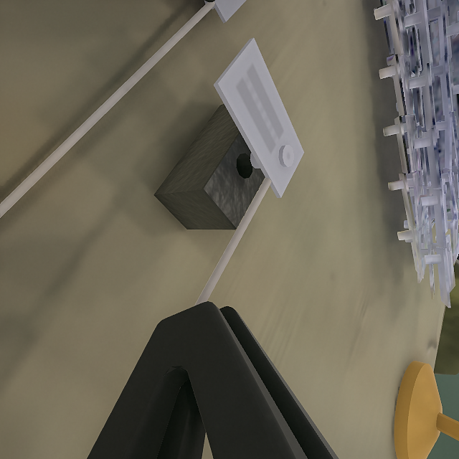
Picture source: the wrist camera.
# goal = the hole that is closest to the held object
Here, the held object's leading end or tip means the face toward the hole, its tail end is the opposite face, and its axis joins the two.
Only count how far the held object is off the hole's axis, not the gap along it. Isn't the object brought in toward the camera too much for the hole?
No

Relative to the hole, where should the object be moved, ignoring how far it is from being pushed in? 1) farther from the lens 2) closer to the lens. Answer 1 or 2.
2

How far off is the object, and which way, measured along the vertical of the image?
1.6 mm toward the top

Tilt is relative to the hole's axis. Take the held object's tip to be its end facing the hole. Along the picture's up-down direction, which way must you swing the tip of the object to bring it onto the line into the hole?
Downward

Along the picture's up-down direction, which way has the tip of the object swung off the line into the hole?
Upward

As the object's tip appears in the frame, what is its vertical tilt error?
Tip tilted up
